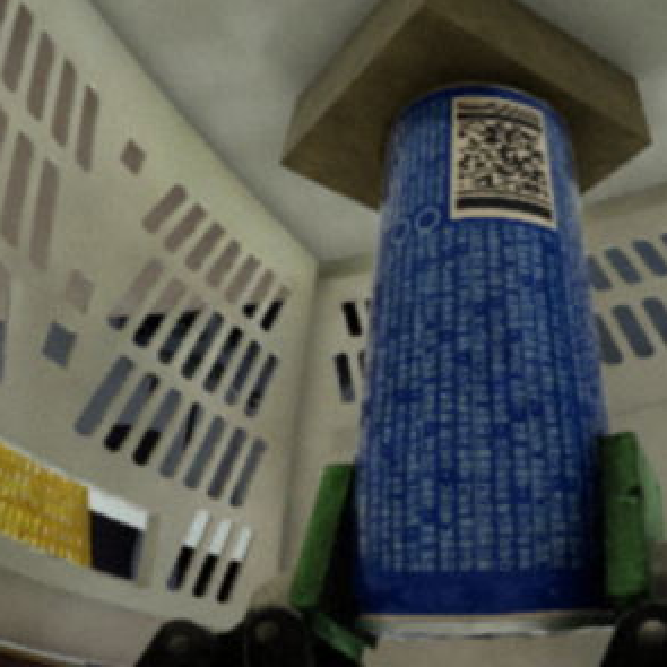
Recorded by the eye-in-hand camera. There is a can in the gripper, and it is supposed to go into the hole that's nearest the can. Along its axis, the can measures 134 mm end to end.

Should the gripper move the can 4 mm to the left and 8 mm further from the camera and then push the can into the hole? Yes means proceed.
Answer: Yes. It's already straight, so go ahead.
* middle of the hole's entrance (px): (466, 157)
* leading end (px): (479, 140)
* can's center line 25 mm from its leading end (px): (480, 207)

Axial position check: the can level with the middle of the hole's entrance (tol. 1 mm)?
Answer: yes
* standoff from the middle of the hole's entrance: 1 mm
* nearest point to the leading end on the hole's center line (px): (466, 158)
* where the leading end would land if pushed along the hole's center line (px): (479, 138)
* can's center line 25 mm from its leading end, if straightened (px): (479, 208)
